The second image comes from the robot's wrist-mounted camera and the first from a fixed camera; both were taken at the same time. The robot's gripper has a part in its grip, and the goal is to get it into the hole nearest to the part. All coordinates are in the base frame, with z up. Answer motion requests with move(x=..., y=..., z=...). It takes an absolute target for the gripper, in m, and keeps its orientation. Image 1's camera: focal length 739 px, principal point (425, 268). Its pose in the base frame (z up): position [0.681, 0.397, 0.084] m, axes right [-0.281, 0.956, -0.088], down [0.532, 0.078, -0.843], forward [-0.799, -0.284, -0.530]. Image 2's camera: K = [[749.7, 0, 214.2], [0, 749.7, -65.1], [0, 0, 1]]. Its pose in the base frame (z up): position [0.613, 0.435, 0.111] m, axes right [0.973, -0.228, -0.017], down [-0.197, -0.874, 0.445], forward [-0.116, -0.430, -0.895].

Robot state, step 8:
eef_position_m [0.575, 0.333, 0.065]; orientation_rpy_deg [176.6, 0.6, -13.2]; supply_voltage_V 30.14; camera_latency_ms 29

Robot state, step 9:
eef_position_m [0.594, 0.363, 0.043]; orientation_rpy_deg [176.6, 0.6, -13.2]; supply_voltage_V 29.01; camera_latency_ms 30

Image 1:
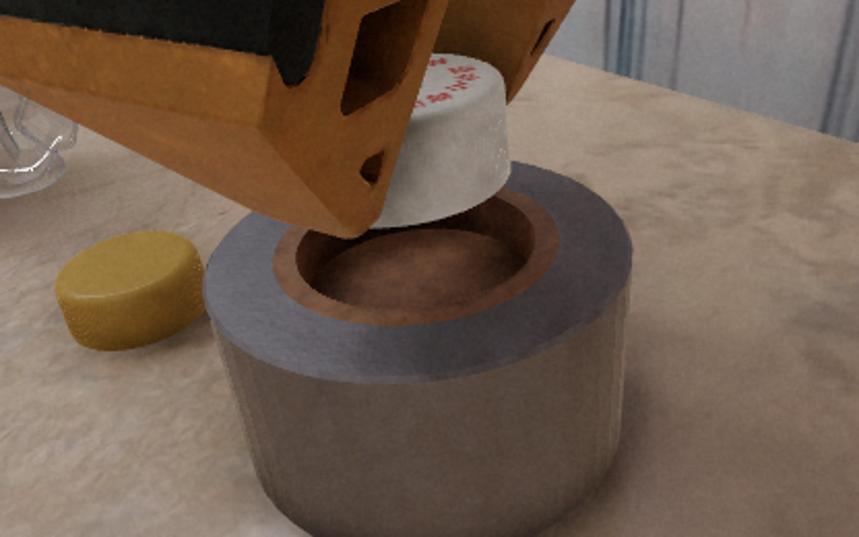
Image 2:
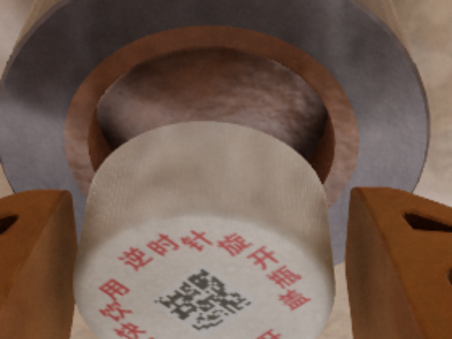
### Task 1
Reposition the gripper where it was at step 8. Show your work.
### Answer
Now at [0.594, 0.363, 0.043]
Move by [-0.019, -0.030, 0.022]
x: 0.594 - 0.019 = 0.575
y: 0.363 - 0.030 = 0.333
z: 0.043 + 0.022 = 0.065
Final answer: move(x=0.575, y=0.333, z=0.065)
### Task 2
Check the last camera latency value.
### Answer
30 ms
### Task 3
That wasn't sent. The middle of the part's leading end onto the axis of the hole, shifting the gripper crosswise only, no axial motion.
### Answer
move(x=0.595, y=0.364, z=0.043)
